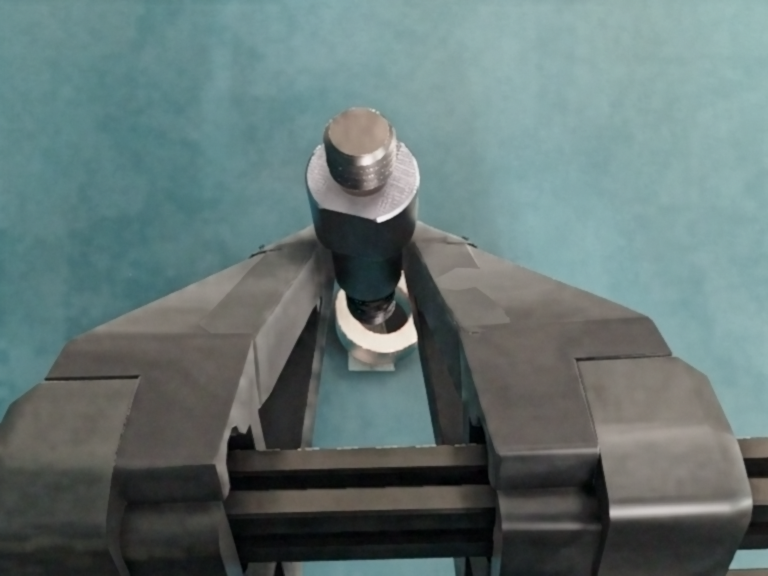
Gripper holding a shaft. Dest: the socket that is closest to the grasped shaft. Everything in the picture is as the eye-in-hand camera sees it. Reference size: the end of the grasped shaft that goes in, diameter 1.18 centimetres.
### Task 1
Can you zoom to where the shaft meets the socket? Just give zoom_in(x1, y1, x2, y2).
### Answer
zoom_in(250, 210, 500, 460)
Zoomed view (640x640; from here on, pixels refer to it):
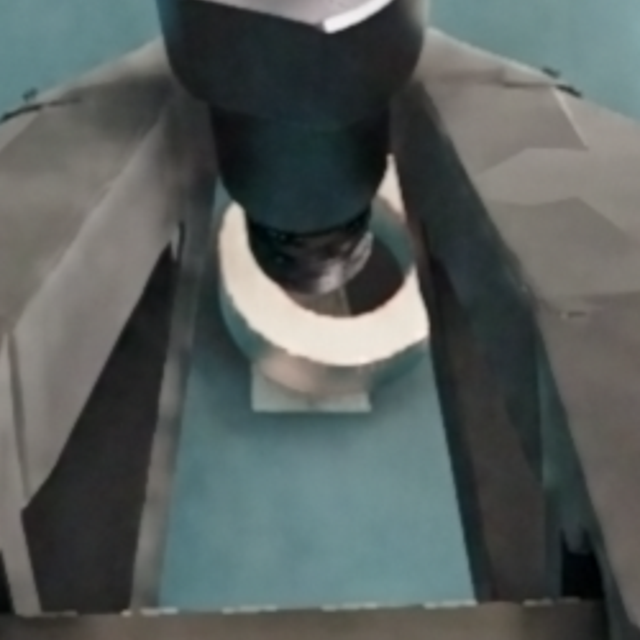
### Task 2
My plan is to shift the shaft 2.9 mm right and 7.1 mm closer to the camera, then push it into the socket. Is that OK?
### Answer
Not yet. That move goes the wrong way. Swing the shaft's top 4° right, pivoting on its leading end. Move the shaft 2.9 mm right and 7.1 mm farther from the camera. Then push it straight in.
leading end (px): (310, 244)
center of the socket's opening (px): (339, 250)
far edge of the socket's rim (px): (347, 184)
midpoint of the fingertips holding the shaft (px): (301, 75)
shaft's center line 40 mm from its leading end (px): (295, 25)
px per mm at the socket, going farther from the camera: 8.8
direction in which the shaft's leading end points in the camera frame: [0.01, 0.44, 0.90]
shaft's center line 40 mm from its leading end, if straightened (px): (333, 26)
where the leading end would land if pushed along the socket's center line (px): (303, 309)
